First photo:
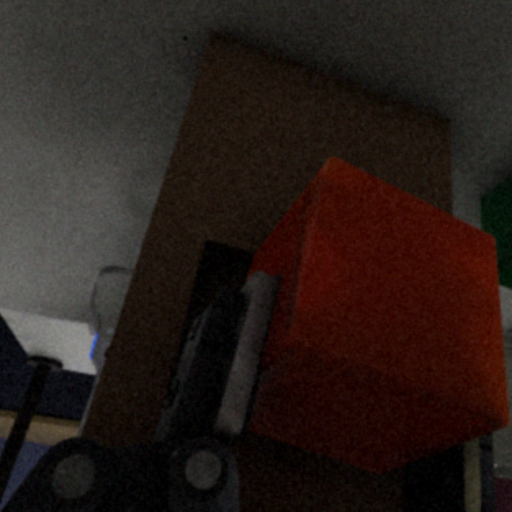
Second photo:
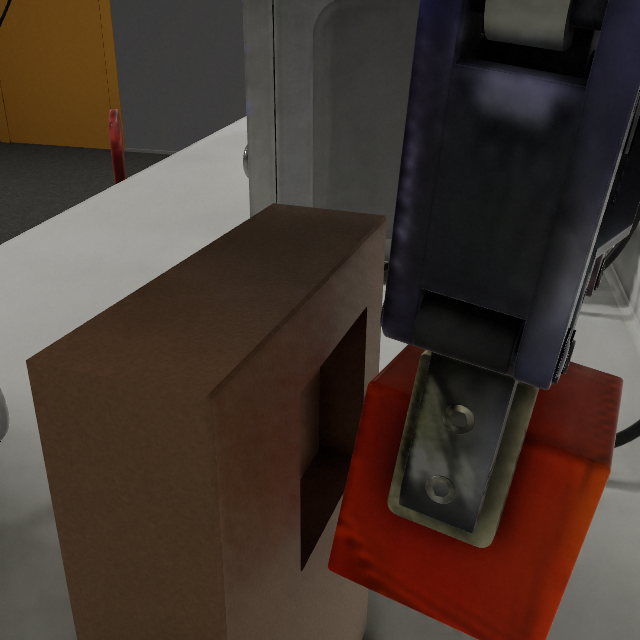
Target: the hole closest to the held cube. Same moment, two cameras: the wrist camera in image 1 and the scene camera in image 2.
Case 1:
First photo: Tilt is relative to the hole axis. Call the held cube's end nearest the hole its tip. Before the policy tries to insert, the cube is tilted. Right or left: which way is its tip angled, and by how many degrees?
Left, 6 degrees

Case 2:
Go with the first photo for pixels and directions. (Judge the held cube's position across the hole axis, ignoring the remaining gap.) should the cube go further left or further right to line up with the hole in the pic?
further left

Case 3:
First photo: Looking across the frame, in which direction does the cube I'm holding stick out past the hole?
To the right.

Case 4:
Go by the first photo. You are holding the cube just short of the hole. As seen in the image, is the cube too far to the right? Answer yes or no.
Yes

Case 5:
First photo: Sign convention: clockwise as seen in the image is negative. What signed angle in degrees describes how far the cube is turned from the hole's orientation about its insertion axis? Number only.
-6

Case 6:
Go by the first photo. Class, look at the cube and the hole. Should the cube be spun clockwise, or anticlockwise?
anticlockwise

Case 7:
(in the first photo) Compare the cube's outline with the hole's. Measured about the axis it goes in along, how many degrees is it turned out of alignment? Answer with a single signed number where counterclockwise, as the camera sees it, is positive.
-6 degrees

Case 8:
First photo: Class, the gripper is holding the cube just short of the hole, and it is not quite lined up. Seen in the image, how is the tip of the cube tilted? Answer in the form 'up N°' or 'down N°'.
down 7°

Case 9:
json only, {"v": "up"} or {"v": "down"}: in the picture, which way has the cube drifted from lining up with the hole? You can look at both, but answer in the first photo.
{"v": "down"}

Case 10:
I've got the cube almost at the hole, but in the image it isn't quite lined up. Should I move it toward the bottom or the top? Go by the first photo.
top
